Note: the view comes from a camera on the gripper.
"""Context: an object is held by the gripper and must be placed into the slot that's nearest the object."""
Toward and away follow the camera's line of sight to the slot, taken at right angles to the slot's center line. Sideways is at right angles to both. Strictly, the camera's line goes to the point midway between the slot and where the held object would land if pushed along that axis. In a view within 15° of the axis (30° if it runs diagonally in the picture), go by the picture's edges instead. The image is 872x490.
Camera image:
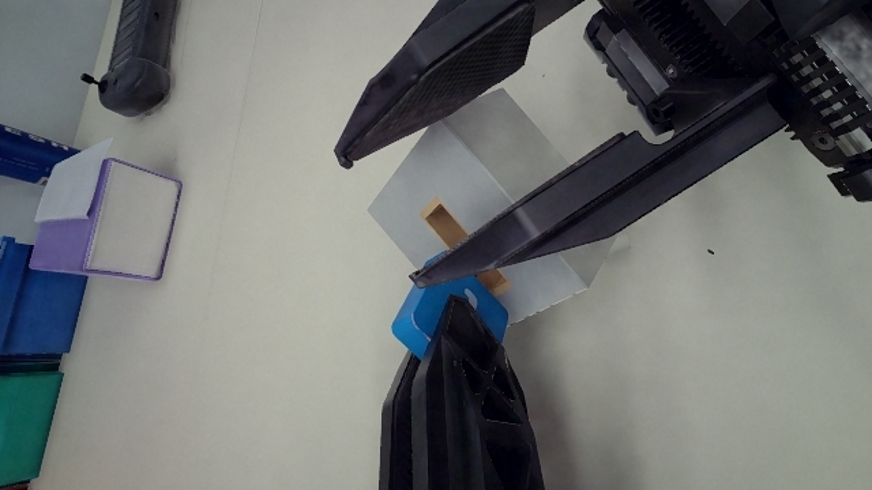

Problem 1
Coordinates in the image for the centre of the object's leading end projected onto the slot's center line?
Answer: (458, 254)
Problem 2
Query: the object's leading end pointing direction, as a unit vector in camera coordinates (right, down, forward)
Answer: [0.32, -0.59, 0.74]
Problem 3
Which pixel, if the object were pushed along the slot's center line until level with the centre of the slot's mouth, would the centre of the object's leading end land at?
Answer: (475, 279)
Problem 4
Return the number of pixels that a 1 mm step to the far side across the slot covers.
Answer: 2.2
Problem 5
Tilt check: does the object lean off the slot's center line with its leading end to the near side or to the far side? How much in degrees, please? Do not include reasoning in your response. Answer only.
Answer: far side, 5°
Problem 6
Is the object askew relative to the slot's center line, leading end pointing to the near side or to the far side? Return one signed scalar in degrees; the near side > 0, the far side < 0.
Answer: -5
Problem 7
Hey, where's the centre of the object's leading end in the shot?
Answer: (469, 285)
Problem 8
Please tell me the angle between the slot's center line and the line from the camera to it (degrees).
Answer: 44°
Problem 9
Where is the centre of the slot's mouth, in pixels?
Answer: (464, 249)
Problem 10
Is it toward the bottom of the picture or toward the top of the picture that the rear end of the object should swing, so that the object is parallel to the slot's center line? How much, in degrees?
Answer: up, 15°
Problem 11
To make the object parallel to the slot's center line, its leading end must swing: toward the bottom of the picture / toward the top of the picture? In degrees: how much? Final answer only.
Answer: down, 15°
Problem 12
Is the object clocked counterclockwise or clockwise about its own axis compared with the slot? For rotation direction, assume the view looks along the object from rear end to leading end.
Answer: clockwise
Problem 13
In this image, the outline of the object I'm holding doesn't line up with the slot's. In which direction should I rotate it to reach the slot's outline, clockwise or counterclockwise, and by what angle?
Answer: Counterclockwise, 9°.
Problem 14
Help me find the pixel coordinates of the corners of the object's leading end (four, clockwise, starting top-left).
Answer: (428, 258), (447, 246), (510, 312), (489, 320)
